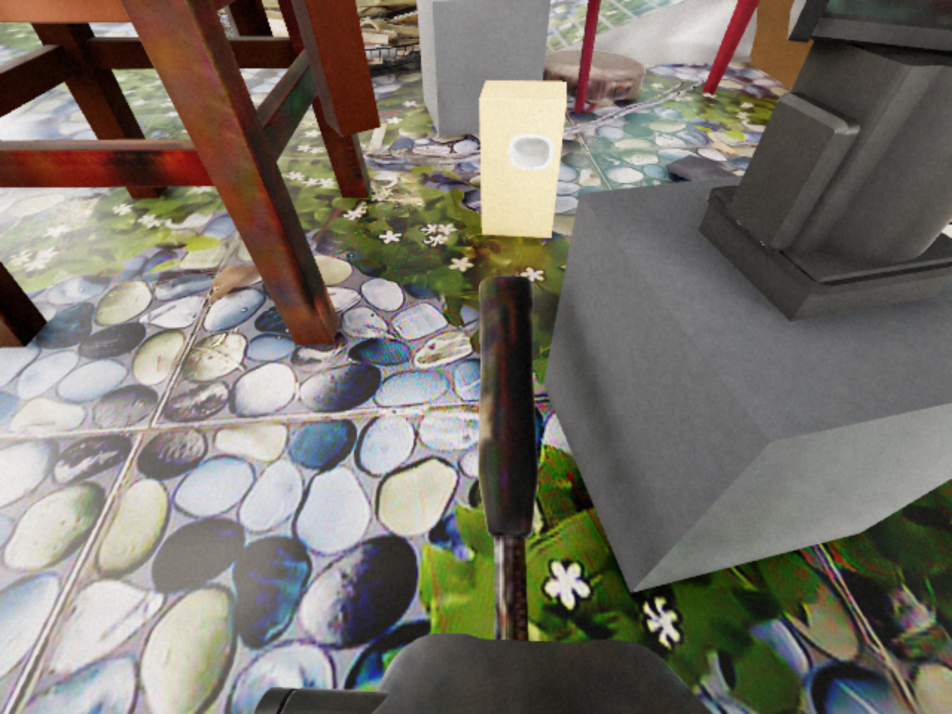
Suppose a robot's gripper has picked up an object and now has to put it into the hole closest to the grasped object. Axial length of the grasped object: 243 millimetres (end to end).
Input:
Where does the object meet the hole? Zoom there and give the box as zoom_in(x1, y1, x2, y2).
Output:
zoom_in(230, 0, 810, 580)
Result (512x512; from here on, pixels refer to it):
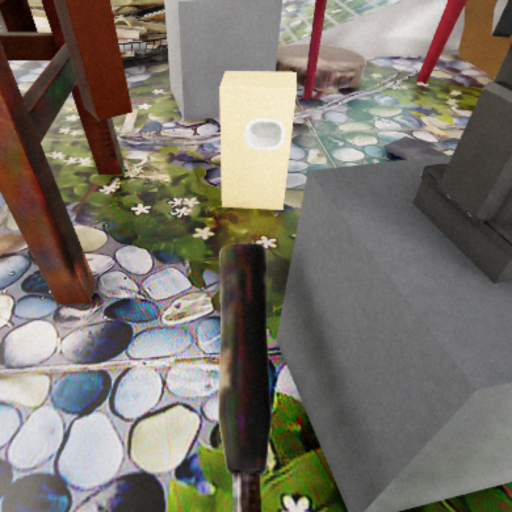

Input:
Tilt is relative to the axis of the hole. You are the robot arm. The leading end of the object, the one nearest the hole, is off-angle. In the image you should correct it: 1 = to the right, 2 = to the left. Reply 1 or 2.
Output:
1

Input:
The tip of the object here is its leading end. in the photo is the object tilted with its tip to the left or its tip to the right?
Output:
left

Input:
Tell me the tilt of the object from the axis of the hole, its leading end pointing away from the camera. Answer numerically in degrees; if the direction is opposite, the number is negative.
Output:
-13

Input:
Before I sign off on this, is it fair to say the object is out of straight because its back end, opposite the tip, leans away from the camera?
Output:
Yes

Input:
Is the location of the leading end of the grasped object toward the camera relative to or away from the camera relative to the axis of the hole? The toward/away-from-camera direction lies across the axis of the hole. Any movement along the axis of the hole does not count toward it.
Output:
toward
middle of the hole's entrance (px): [265, 134]
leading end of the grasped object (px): [243, 252]
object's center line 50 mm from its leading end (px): [243, 324]
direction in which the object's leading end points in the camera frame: [0.03, -0.87, 0.49]
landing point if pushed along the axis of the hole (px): [262, 117]
